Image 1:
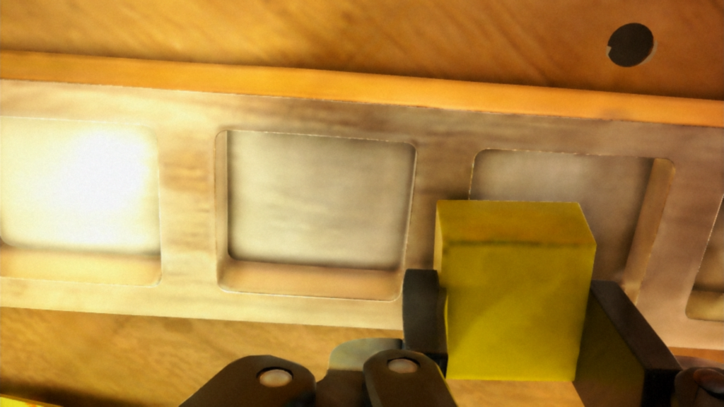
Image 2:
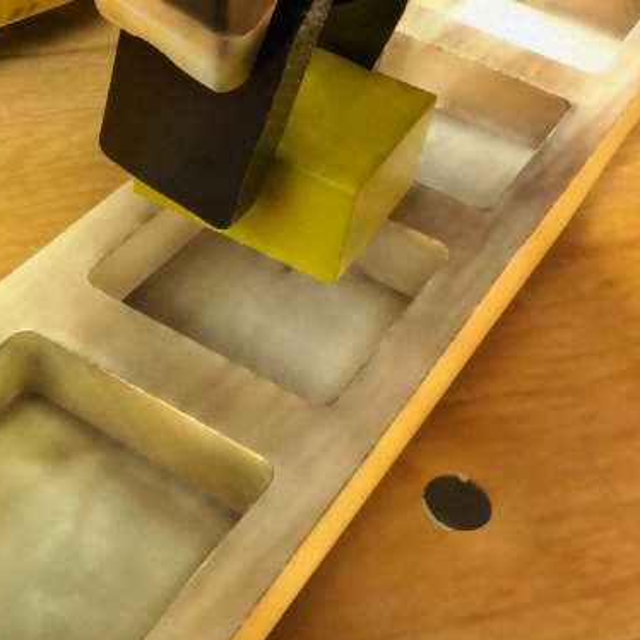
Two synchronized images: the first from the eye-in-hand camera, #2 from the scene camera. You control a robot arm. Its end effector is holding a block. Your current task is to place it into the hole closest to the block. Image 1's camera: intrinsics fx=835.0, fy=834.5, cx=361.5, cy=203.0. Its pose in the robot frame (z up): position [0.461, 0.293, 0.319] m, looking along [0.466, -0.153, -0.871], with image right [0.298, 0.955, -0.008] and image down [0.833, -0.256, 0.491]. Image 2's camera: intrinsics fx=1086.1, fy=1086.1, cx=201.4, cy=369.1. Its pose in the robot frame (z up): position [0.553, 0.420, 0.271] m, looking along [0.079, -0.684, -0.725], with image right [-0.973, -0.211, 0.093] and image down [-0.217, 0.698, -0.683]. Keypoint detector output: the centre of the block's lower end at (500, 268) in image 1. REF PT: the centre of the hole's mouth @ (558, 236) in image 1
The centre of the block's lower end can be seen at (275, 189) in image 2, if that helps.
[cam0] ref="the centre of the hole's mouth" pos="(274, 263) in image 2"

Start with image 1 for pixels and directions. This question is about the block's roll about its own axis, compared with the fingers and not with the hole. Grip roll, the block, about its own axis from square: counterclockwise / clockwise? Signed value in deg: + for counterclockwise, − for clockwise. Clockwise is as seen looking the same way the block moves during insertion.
2.7

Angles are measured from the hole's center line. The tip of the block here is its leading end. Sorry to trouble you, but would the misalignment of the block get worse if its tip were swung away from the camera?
Yes

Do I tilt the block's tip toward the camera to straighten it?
Yes.

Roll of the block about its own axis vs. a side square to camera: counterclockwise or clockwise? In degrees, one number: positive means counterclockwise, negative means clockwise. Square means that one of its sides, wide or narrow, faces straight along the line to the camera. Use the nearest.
-16.6

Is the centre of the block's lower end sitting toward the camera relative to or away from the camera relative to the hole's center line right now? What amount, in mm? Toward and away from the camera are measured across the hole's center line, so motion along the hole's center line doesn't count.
away, 2 mm

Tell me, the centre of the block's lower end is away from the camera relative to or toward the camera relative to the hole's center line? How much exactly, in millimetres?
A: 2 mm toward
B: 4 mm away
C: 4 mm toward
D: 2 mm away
D

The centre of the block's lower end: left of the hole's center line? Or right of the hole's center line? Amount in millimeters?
left, 13 mm

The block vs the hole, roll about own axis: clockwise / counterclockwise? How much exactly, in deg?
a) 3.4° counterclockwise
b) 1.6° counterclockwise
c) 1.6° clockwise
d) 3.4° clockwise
a

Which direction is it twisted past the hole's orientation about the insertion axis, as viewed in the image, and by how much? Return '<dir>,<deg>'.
counterclockwise,3.4
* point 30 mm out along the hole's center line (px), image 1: (592, 326)
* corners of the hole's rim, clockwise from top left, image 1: (475, 146), (676, 158), (632, 316), (452, 306)
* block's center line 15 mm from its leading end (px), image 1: (511, 311)
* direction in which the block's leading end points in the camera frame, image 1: [0.01, -0.47, 0.88]
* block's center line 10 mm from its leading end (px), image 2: (287, 132)
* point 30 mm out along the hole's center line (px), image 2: (310, 73)
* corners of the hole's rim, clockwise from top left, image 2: (77, 278), (233, 147), (456, 250), (326, 412)
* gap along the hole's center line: 3 mm
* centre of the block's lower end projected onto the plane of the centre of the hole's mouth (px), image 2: (272, 204)
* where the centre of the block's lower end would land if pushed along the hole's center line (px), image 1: (499, 261)

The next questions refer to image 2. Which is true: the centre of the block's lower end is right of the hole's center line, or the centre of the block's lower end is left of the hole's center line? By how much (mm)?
left, 2 mm
